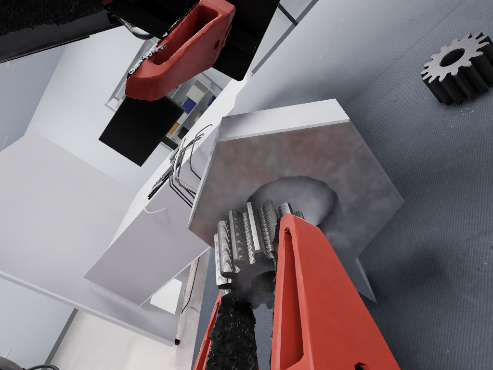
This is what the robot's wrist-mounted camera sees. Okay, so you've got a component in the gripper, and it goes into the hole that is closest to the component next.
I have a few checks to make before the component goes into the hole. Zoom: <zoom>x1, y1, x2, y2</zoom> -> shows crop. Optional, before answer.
<zoom>110, 60, 400, 350</zoom>
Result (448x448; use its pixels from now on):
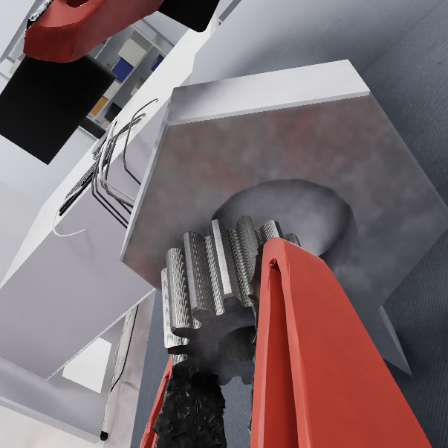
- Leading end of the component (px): (232,267)
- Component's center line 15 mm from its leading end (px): (241,309)
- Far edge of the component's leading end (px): (238,309)
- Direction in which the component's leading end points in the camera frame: [-0.12, -0.63, 0.77]
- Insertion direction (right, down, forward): [0.01, -0.57, 0.82]
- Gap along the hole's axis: 4.0 mm
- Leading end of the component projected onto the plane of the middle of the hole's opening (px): (232,257)
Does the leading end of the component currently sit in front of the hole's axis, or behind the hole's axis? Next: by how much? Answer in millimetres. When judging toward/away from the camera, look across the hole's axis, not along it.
4.7 mm behind
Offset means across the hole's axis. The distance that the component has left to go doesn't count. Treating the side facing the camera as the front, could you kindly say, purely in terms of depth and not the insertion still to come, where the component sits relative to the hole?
Behind it
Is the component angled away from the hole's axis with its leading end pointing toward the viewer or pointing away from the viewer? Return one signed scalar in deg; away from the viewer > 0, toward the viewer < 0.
-6
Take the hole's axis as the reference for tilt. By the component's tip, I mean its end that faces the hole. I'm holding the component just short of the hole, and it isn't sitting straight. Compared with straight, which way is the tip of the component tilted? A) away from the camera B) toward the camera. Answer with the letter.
B
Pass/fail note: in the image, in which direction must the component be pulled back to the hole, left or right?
Right
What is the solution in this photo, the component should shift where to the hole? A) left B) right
B
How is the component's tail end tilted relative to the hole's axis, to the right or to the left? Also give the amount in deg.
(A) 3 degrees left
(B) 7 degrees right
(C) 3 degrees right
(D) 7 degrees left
B
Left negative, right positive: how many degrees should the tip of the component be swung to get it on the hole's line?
7°
